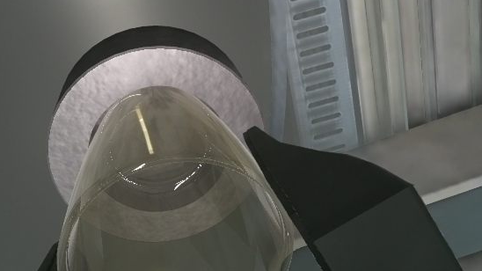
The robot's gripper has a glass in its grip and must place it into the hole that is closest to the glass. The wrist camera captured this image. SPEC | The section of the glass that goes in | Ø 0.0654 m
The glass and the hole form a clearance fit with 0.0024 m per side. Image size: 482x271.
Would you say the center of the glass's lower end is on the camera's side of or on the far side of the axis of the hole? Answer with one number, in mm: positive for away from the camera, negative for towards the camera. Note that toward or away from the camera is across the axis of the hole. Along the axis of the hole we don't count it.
-14.8
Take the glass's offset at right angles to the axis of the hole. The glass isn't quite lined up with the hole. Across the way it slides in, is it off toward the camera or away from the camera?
toward
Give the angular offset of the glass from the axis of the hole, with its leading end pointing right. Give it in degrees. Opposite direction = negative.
-1
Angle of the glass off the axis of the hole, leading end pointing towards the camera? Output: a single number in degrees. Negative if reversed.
1
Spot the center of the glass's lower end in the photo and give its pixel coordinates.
x=157, y=139
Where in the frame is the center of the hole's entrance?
x=159, y=152
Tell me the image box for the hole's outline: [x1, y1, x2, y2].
[88, 87, 228, 211]
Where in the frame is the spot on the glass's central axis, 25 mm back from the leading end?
x=162, y=167
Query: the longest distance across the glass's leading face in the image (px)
118
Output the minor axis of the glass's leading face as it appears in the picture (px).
103
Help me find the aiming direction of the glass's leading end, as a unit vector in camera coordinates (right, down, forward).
[-0.12, -0.36, 0.92]
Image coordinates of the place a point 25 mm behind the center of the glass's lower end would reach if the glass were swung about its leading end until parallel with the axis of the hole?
x=160, y=166
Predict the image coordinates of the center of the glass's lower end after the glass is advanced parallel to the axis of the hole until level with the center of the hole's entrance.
x=156, y=126
